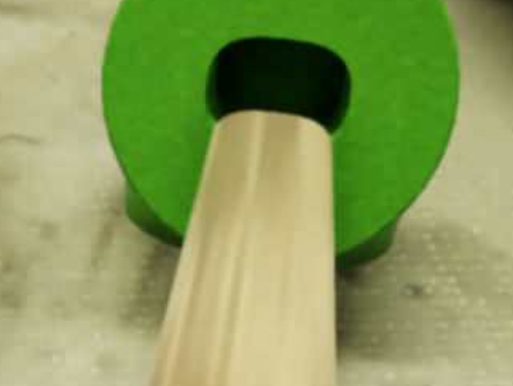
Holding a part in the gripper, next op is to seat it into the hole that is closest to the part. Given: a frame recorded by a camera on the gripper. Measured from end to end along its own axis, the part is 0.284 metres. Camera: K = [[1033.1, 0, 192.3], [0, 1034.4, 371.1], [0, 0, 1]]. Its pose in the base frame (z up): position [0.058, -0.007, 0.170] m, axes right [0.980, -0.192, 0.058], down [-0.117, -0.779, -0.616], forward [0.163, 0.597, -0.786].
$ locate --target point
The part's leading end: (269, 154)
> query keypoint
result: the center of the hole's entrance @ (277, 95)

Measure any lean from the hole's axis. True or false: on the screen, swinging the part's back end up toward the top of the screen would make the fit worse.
False
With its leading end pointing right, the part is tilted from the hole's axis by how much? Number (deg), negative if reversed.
1
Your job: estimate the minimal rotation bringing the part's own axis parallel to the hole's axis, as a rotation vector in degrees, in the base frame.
[-8, 3, 0]
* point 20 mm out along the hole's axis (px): (274, 116)
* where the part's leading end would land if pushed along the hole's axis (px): (270, 148)
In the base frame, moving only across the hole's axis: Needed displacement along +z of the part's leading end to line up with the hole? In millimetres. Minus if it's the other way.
9
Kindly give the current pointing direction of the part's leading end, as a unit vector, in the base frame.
[0.30, 0.90, -0.31]
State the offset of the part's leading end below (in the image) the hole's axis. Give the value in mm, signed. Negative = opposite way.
10
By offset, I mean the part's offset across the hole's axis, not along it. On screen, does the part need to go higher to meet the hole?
Yes
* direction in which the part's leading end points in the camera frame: [0.11, -0.54, 0.83]
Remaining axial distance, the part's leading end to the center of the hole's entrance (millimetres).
Hard to tell from nearly end-on: probably 0 to 16 mm. A side view would settle it.
